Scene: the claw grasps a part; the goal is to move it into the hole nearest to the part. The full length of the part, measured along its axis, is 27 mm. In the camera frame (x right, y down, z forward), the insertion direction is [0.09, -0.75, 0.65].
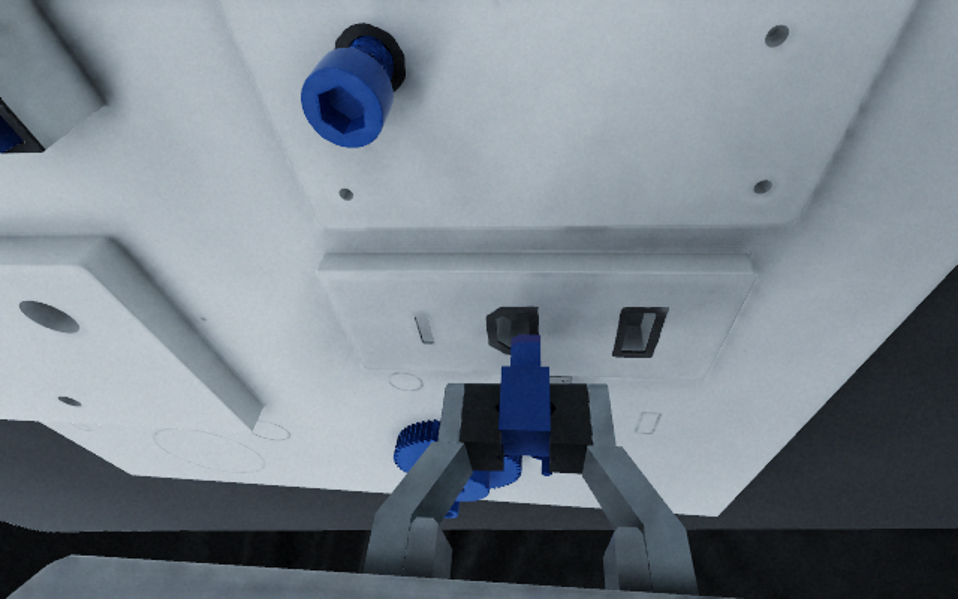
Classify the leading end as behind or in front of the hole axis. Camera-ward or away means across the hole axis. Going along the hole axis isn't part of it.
In front
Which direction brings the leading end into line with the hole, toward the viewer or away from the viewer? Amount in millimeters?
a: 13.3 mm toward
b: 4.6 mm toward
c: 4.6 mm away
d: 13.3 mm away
c
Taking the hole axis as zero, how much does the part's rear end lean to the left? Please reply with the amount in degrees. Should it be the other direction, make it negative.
-1
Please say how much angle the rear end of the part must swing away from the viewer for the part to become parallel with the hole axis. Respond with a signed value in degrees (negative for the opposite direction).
-7
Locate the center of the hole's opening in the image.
(512, 331)
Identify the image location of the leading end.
(526, 349)
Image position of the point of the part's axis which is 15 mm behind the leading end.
(525, 399)
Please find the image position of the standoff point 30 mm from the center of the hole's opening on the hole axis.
(507, 423)
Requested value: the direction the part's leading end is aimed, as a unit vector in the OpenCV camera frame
[0.07, -0.83, 0.56]
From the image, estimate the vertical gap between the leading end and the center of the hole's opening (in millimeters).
9.4
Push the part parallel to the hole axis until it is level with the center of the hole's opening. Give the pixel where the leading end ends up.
(527, 323)
